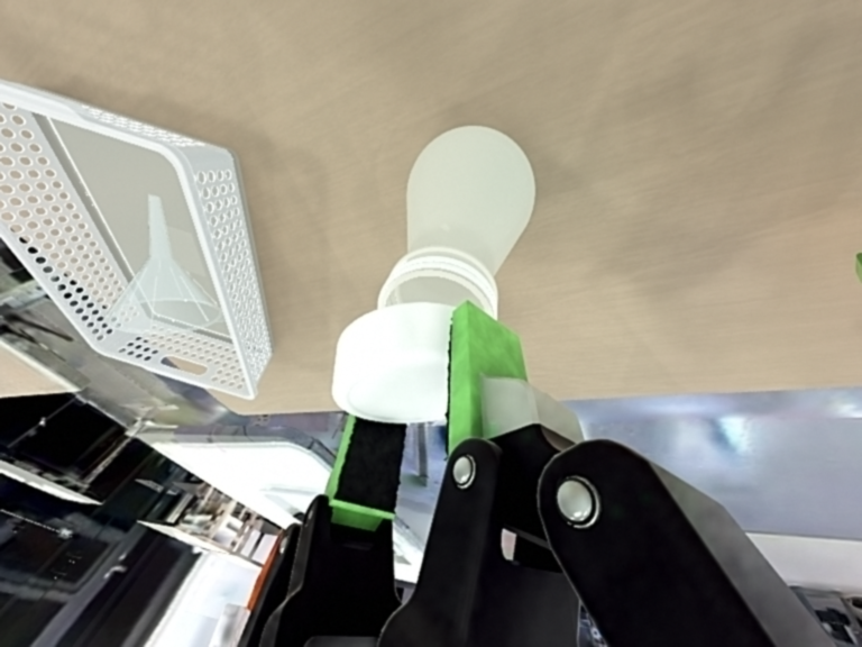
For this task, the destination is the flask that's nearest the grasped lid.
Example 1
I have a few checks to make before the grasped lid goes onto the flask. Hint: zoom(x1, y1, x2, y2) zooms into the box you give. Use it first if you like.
zoom(310, 220, 550, 460)
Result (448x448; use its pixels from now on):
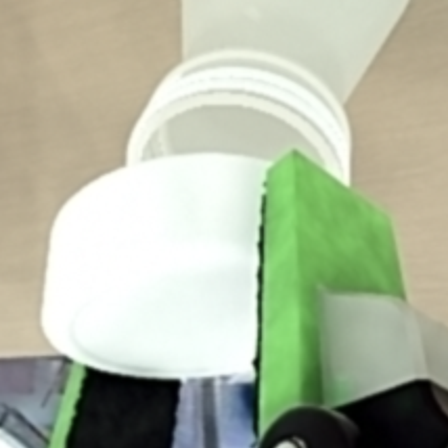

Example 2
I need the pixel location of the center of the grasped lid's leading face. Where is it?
[197, 241]

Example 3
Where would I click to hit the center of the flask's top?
[231, 189]

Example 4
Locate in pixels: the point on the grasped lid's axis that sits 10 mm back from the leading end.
[200, 287]

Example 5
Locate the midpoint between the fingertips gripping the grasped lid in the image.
[216, 260]

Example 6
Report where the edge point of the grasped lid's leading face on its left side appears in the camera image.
[52, 237]

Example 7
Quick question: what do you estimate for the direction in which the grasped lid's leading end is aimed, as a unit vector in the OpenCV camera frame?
[-0.09, -0.80, 0.59]

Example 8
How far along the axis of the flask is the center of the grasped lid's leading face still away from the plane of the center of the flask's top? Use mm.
13.4 mm

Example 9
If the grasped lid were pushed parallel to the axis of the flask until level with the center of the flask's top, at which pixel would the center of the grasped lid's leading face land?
[211, 197]

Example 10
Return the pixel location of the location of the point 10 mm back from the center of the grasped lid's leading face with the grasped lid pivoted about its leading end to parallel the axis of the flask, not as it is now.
[184, 279]

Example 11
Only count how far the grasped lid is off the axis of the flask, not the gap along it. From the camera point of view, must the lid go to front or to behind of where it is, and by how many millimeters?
To front, 4.0 mm

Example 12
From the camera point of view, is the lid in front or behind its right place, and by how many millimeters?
Behind, 4.0 mm

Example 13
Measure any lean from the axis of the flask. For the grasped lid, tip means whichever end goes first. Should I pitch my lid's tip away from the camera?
Yes.
